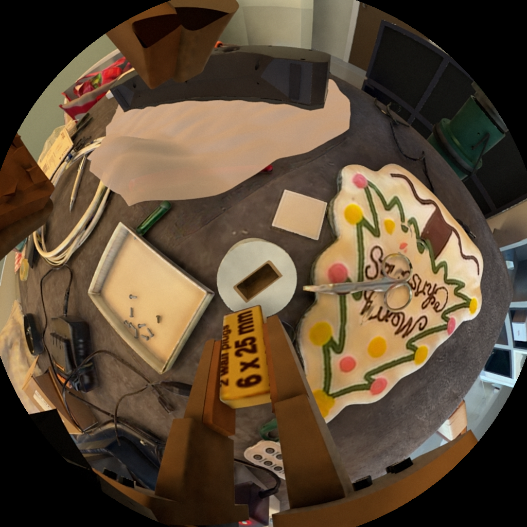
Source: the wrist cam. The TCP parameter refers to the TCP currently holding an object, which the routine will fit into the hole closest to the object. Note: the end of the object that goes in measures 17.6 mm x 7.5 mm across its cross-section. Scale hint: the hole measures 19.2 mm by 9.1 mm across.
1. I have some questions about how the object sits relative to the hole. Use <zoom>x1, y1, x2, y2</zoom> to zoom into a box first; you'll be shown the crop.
<zoom>150, 210, 340, 400</zoom>
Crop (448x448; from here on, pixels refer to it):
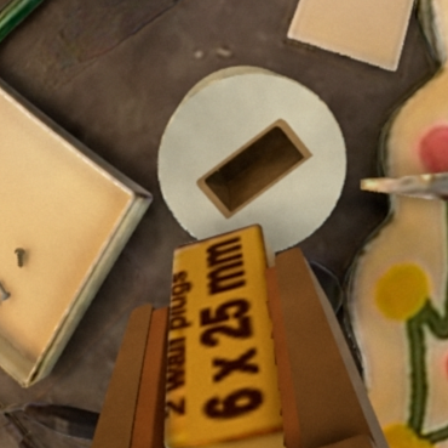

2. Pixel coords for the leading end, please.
[223, 246]

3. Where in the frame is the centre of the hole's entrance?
[253, 169]

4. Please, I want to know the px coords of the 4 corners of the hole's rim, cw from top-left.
[202, 180], [278, 122], [304, 157], [230, 213]

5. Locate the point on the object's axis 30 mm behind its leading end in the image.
[229, 380]

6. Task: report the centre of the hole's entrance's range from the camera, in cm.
9.2 cm

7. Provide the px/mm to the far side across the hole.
4.8

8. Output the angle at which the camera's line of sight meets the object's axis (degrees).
40 degrees

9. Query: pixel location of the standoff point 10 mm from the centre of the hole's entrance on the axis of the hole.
[258, 183]

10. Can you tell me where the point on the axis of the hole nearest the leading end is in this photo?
[258, 182]

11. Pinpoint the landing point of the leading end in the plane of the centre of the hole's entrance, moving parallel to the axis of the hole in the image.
[222, 227]

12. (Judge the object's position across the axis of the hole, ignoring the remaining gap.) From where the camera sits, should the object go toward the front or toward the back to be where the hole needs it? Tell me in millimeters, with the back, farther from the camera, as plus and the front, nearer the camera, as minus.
-11.6 mm

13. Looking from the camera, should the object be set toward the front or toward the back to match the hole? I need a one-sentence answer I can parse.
It should be set toward the front.

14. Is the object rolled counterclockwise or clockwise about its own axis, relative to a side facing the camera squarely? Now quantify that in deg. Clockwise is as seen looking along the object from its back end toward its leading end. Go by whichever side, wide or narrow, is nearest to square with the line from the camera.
Counterclockwise, 19 degrees

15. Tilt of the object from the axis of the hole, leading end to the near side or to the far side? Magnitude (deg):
Near side, 15 degrees

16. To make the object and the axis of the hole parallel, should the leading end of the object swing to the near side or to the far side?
Far side

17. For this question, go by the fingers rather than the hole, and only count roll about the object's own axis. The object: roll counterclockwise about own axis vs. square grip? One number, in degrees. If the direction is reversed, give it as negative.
-7

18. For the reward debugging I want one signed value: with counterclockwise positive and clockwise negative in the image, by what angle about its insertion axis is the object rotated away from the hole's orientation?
-18°

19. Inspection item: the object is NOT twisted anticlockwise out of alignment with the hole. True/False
True

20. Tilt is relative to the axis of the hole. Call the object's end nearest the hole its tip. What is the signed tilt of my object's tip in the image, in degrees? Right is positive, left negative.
2°

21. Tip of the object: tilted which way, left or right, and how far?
2° to the right

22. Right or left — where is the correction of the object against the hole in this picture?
Right
